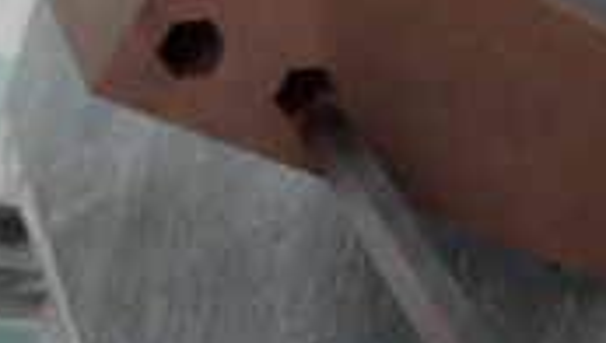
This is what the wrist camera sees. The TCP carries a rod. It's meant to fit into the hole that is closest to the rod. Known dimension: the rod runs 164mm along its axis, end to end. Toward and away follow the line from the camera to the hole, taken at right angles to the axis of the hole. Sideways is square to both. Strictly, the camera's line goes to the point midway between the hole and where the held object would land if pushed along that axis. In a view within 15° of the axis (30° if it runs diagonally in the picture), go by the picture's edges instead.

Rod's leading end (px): (323, 126)
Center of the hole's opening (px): (306, 95)
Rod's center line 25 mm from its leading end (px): (429, 294)
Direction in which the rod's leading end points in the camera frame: [-0.47, -0.46, 0.76]
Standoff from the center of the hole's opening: 3 mm
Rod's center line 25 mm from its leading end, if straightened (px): (425, 259)
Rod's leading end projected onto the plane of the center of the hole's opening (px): (315, 115)
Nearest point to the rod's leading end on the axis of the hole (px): (315, 106)

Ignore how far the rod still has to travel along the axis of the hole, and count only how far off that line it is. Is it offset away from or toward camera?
Away

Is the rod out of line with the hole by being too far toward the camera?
No

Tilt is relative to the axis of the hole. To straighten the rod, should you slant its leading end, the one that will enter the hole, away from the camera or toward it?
away

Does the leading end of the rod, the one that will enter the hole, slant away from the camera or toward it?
toward
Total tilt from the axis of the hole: 8 degrees
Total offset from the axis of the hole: 2 mm
